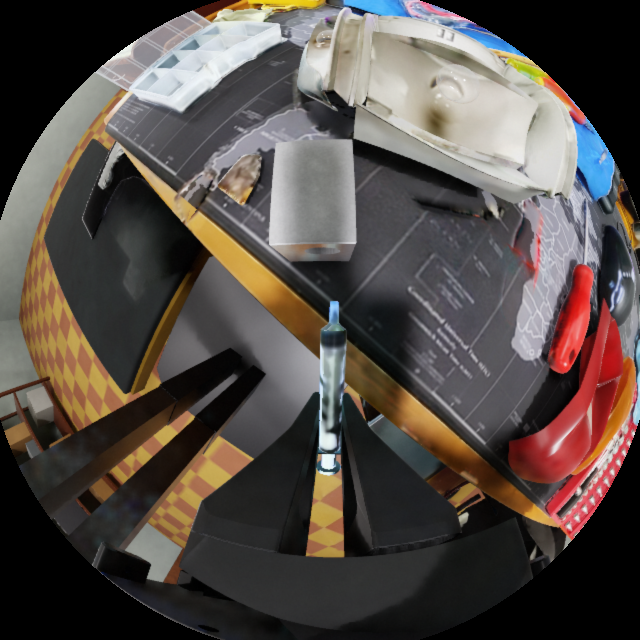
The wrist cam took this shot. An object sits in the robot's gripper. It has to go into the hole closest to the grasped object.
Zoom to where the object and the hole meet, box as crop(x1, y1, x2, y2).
crop(210, 190, 410, 390)
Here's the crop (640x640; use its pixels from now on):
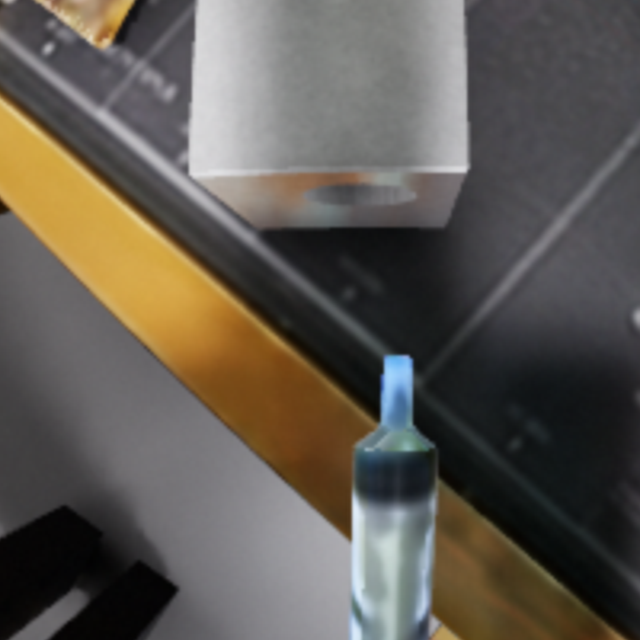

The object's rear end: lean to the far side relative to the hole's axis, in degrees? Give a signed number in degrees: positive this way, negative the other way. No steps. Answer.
0

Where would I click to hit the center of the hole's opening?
(359, 195)

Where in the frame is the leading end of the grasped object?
(397, 355)

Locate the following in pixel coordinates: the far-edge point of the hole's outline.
(361, 206)

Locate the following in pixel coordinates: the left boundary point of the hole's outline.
(302, 196)

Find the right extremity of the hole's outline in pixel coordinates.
(417, 196)

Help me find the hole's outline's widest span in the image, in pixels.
115

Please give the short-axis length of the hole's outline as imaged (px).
23

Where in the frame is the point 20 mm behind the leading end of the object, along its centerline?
(394, 504)

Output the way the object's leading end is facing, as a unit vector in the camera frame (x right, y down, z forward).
[0.02, -0.99, -0.10]

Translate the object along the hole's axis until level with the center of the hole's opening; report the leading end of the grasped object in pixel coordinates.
(398, 195)
